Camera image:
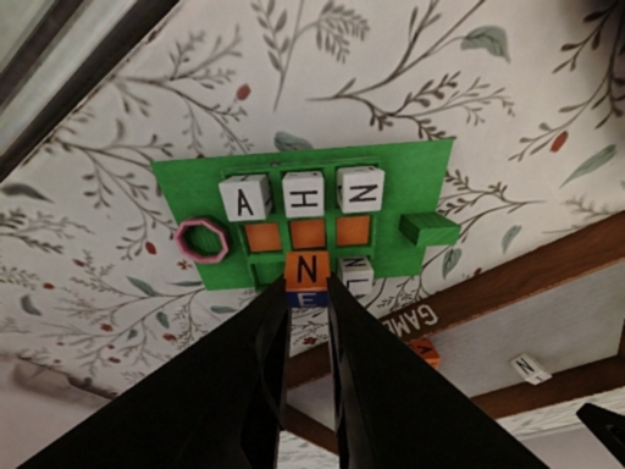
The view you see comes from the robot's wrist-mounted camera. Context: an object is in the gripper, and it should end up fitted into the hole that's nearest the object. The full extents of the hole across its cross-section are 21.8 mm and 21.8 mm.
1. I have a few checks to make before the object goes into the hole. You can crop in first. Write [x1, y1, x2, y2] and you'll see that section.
[220, 180, 350, 310]
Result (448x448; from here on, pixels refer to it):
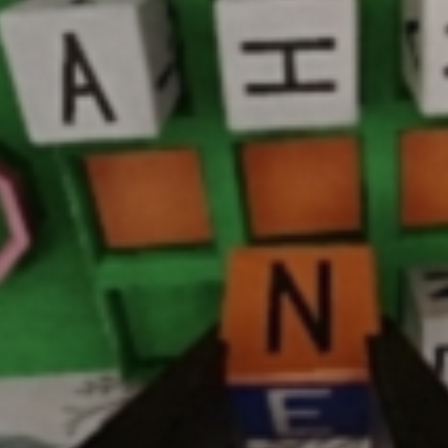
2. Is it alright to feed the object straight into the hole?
No. Swing the object's rear end 21° towards the camera, pivoting on its leading end. Then push it straight in.
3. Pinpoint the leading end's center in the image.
(304, 281)
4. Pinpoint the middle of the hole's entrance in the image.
(303, 197)
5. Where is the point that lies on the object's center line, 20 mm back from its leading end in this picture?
(303, 413)
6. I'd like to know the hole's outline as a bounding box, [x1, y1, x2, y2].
[232, 135, 367, 254]
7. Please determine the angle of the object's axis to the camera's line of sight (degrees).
57°
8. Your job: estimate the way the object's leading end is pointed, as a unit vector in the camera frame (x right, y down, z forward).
[0.00, -0.74, 0.67]
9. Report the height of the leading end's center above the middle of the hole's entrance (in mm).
26.3 mm
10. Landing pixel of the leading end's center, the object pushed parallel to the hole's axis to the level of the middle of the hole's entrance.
(303, 198)
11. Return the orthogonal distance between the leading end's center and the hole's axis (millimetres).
0.2 mm
